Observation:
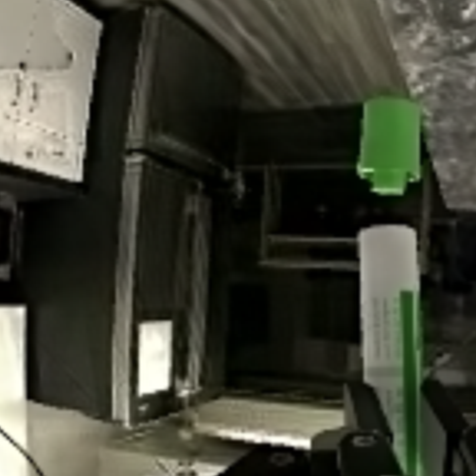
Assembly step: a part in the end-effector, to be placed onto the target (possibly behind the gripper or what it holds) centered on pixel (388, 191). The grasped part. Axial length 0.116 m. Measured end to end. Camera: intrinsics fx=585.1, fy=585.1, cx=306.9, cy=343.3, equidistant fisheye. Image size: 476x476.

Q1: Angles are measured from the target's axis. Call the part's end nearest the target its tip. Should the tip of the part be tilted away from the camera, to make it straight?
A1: No
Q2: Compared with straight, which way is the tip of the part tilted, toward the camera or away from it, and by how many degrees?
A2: Away from the camera, 7.0°
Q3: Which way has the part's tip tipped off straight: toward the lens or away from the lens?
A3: Away from the lens, by 7.0°.
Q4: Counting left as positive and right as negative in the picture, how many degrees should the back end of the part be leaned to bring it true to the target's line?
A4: 5.9°
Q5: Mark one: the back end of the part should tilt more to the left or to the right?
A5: left
